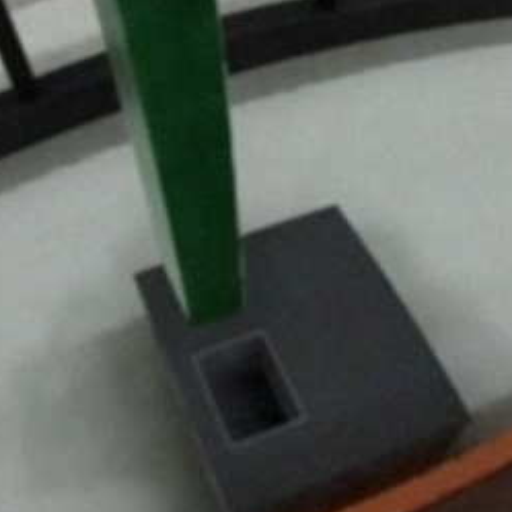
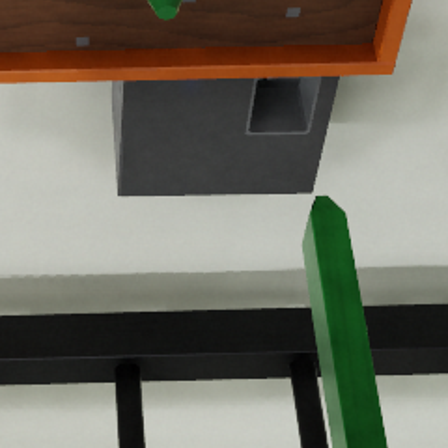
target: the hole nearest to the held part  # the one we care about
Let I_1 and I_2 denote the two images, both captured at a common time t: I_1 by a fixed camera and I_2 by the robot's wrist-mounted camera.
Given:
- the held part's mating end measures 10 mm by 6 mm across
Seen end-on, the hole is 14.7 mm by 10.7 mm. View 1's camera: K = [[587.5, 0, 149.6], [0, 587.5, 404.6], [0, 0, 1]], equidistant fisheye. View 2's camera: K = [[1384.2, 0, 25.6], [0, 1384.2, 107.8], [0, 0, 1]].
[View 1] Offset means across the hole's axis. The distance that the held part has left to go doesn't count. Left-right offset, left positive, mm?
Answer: 4 mm

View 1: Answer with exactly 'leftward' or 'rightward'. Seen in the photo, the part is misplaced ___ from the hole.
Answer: leftward

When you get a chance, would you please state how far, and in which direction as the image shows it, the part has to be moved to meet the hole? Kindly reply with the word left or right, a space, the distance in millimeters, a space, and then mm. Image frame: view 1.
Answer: right 4 mm
